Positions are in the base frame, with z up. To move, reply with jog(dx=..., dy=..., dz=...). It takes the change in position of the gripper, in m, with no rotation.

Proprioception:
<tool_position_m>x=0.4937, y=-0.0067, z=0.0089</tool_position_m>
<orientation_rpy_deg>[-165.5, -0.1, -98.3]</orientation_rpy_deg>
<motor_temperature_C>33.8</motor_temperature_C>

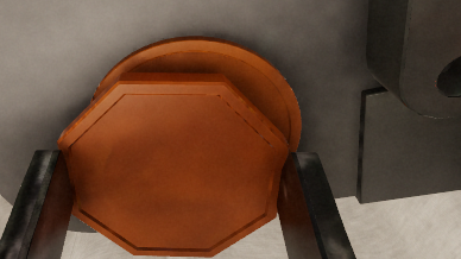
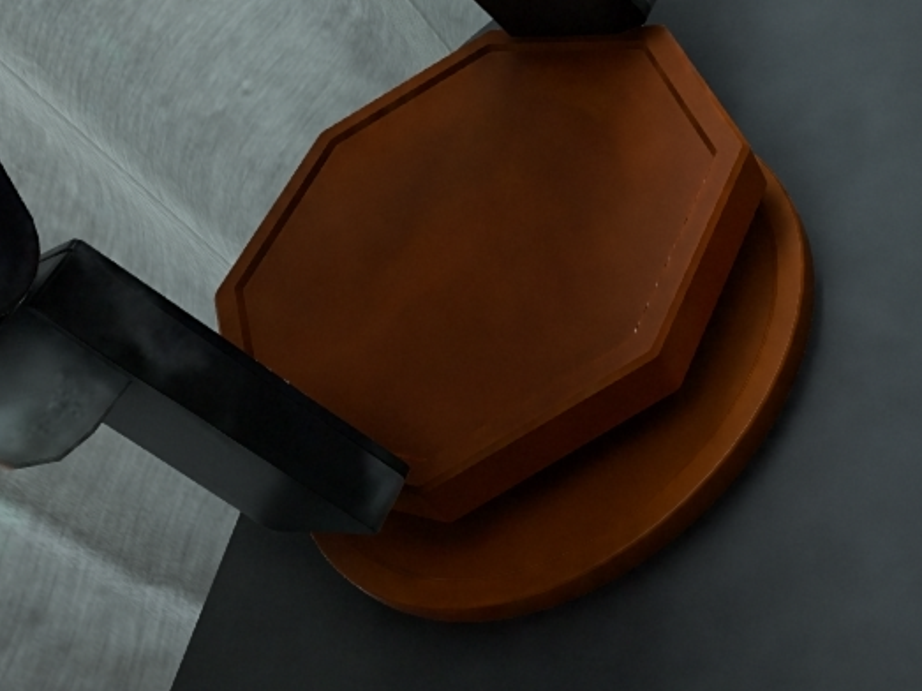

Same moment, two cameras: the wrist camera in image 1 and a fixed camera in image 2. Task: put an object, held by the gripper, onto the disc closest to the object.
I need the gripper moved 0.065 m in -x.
jog(dx=-0.0650, dy=0.0000, dz=0.0000)
